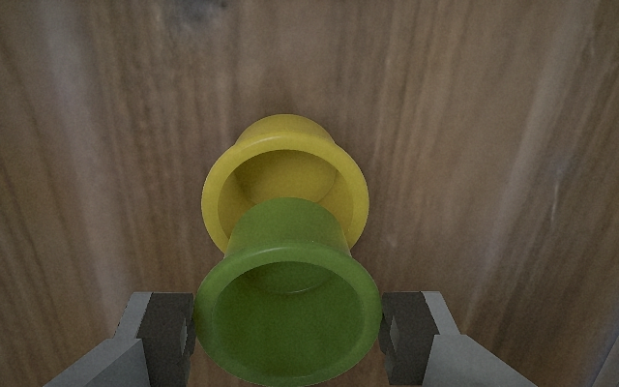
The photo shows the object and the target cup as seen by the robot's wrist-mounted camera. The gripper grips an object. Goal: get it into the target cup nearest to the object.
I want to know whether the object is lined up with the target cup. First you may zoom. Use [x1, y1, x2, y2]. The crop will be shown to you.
[150, 60, 470, 380]
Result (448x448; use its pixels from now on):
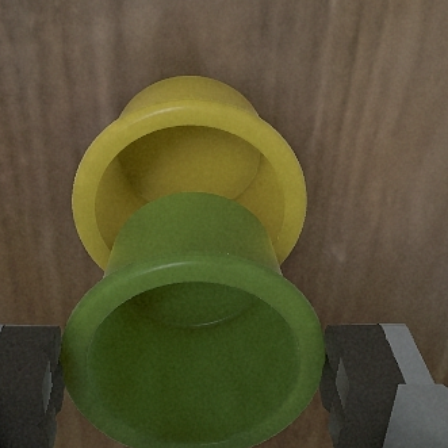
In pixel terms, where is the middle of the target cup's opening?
x=190, y=213
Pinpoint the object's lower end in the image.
x=193, y=262
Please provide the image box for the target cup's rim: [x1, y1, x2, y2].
[95, 125, 285, 288]
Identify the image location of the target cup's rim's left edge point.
x=94, y=214
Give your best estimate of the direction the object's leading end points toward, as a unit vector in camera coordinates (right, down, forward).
[-0.05, -0.47, 0.88]
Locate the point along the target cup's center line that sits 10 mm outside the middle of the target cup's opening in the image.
x=190, y=237
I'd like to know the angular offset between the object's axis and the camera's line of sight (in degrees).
35
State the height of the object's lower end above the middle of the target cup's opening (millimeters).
1.2
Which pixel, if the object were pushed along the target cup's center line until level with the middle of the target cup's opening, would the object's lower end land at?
x=193, y=259
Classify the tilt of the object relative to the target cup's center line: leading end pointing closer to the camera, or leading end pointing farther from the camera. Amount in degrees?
2 degrees farther
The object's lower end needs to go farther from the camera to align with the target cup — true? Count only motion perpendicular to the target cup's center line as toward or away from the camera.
No
